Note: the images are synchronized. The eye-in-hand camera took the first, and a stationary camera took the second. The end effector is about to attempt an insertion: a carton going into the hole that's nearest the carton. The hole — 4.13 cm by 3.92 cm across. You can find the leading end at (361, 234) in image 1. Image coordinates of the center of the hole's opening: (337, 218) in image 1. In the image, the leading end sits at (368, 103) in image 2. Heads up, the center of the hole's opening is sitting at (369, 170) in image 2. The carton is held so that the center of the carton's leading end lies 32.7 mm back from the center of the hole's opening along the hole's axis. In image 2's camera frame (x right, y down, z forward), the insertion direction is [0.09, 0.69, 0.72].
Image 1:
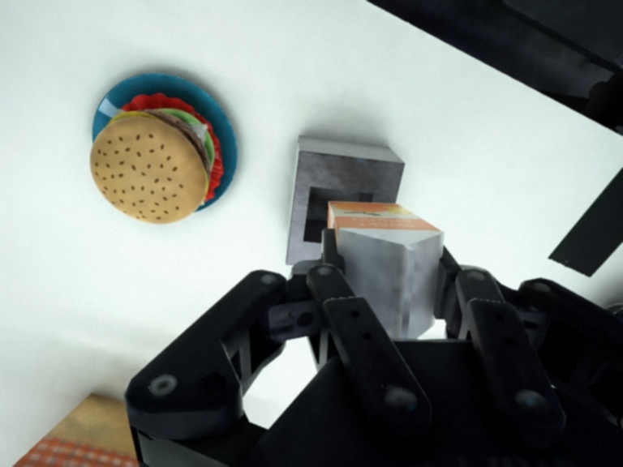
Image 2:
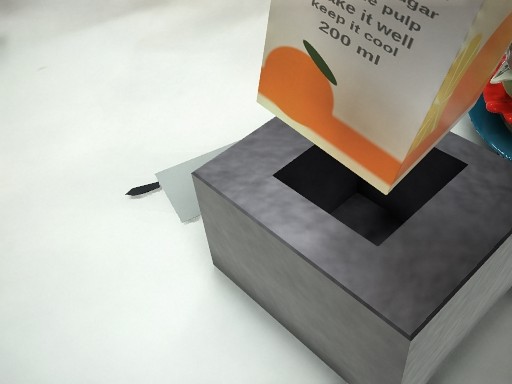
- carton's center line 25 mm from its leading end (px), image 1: (367, 244)
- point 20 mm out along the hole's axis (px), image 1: (340, 231)
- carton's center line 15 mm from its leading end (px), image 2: (387, 54)
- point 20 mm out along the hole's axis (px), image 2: (373, 116)
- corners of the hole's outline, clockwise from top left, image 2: (272, 175), (362, 109), (468, 164), (377, 247)
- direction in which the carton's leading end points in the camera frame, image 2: [-0.11, 0.59, 0.80]
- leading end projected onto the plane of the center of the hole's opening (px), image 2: (361, 197)
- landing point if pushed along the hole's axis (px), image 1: (353, 212)
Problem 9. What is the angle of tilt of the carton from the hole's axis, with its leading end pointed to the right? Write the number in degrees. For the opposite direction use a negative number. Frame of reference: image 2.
-12.8
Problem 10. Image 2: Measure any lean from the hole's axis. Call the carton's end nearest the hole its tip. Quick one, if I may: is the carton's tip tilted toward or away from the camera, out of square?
Away
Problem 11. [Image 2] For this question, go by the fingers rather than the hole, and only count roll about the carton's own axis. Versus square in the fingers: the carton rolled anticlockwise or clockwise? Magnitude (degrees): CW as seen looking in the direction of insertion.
clockwise, 0.2°
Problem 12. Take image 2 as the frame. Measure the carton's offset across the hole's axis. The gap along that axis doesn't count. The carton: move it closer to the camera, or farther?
Farther
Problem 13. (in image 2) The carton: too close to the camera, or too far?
Too close
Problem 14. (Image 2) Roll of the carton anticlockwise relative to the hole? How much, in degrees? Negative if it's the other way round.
5.3
